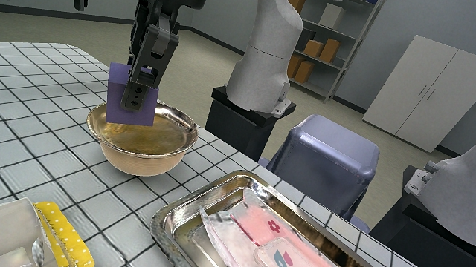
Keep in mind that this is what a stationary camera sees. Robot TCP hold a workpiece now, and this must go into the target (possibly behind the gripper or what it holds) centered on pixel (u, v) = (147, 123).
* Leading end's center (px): (130, 112)
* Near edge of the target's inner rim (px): (145, 154)
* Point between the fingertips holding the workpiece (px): (131, 93)
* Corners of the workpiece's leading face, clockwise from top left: (108, 99), (150, 104), (152, 126), (105, 122)
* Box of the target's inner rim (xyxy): [90, 99, 196, 154]
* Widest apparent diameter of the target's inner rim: 106 px
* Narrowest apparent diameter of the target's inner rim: 54 px
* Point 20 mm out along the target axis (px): (149, 110)
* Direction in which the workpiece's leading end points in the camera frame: [-0.33, 0.79, 0.52]
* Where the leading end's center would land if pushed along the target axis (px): (128, 124)
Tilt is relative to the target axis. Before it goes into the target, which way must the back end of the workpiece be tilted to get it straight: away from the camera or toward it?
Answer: The back end must be tilted 3.3° away from the camera.
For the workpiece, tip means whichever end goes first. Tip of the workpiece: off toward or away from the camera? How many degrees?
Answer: Away, 3.3°
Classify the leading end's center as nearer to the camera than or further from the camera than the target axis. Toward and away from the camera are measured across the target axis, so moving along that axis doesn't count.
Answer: Nearer
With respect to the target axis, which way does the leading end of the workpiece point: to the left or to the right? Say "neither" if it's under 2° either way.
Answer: neither
